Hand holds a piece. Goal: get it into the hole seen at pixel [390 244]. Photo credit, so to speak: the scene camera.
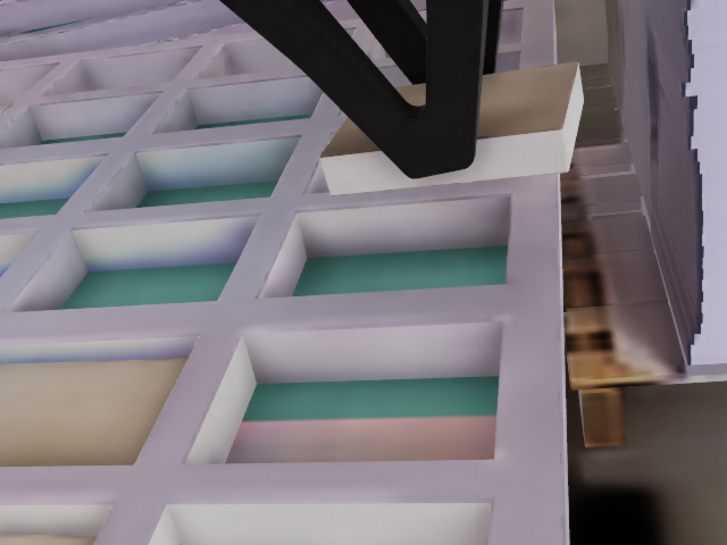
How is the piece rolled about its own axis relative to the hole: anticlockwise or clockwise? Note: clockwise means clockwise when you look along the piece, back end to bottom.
Clockwise

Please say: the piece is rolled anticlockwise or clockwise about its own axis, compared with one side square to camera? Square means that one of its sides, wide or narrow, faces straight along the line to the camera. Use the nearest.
Clockwise

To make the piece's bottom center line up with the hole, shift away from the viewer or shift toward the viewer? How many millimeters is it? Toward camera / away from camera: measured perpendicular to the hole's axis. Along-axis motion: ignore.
1 mm toward

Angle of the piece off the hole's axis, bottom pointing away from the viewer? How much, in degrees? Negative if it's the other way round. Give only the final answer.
-1.7

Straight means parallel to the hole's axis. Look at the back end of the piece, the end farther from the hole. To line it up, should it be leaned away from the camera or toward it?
Toward it
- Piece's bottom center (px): (460, 147)
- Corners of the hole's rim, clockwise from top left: (295, 211), (512, 195), (506, 284), (256, 298)
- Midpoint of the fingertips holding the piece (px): (453, 135)
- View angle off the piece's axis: 67.2°
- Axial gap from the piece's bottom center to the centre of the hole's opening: 21 mm
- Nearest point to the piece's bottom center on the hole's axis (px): (375, 164)
